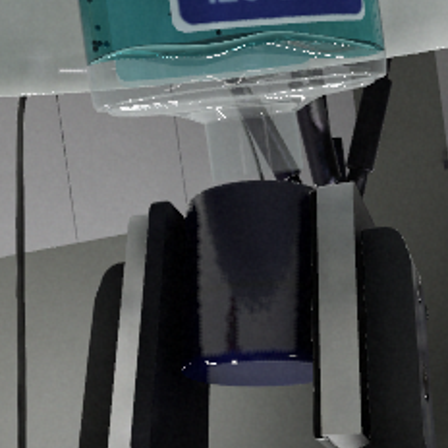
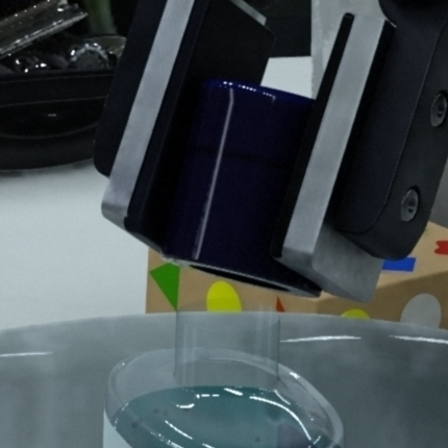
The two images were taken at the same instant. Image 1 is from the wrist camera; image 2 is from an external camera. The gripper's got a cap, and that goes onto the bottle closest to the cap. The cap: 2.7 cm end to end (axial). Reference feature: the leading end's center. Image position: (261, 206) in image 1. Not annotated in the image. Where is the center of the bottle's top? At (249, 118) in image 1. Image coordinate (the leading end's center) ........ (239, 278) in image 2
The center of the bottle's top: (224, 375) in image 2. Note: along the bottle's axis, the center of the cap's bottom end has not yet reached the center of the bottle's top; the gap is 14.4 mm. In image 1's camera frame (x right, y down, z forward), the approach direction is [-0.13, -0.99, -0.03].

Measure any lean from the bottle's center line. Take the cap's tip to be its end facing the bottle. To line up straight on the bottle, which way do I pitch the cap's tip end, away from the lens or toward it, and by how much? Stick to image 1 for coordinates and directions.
Toward the lens, 24°
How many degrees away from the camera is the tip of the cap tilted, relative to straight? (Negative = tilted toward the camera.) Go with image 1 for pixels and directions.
24°
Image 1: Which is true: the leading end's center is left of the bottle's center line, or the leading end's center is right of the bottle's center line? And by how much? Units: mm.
0.0 mm
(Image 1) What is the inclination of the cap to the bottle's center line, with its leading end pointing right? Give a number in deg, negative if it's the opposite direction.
7
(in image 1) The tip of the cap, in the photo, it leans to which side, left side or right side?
right
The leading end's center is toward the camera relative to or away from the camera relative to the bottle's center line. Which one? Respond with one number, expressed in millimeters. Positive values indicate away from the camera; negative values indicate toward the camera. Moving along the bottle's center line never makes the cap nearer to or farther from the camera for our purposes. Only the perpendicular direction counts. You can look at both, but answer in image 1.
-2.4
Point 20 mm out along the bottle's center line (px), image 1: (265, 239)
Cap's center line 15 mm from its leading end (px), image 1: (262, 298)
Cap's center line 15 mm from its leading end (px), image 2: (265, 177)
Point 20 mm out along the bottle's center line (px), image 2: (228, 244)
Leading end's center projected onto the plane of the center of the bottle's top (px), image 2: (236, 372)
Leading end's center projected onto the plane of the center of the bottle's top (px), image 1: (249, 117)
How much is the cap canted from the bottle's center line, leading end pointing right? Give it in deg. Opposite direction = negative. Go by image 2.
-13
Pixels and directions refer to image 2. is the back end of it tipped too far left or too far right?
right
